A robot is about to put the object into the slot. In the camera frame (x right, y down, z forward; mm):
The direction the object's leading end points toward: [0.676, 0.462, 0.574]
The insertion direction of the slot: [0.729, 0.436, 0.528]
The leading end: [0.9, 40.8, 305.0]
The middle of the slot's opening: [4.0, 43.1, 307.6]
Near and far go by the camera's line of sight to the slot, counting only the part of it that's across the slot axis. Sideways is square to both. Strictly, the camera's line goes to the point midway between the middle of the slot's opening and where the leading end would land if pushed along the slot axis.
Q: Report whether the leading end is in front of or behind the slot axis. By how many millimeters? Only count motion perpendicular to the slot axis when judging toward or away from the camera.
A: in front, 0.2 mm
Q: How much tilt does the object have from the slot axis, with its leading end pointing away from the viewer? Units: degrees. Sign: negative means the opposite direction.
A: +4
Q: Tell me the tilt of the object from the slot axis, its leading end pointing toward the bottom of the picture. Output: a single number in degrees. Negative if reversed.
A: +2
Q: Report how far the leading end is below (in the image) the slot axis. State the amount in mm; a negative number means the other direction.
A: -0.3
